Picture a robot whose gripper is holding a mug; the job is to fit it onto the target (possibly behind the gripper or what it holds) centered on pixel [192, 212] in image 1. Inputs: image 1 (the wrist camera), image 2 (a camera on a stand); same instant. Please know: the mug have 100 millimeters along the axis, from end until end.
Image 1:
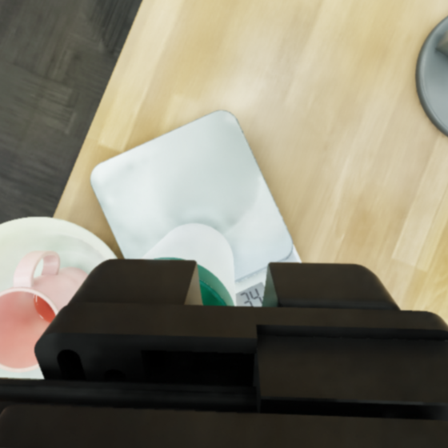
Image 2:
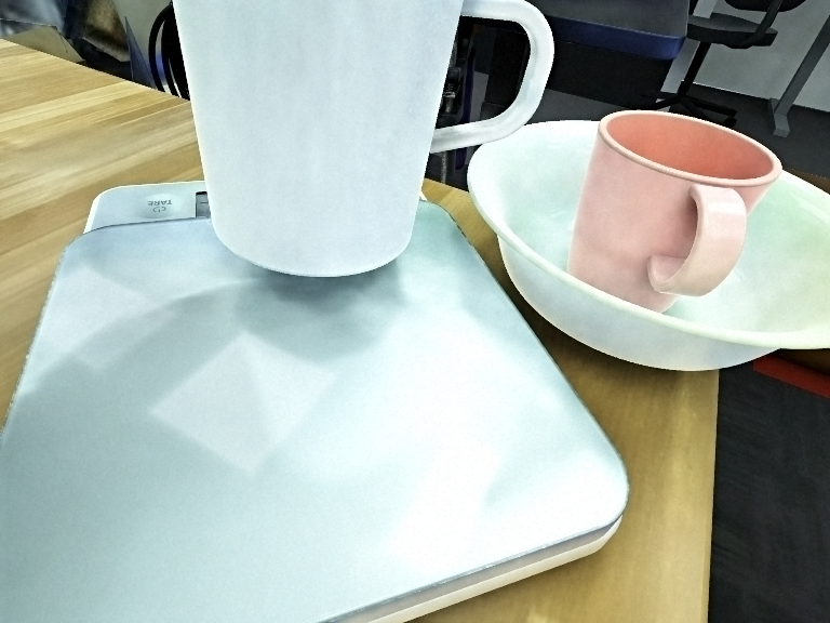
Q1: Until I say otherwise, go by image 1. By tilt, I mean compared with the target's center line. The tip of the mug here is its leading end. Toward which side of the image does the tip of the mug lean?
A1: Right
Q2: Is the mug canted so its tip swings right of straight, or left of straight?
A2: Right
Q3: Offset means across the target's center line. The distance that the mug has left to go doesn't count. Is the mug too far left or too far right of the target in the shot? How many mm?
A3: Right, 5 mm
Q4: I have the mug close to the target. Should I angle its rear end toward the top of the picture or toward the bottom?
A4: Top
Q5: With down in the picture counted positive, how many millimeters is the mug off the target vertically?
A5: 38 mm
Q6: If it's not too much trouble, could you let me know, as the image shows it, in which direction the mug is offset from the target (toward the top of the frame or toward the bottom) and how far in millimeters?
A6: Toward the bottom of the frame, 38 mm
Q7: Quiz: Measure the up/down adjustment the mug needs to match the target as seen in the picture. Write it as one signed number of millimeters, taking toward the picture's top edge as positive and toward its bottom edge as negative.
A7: +38 mm
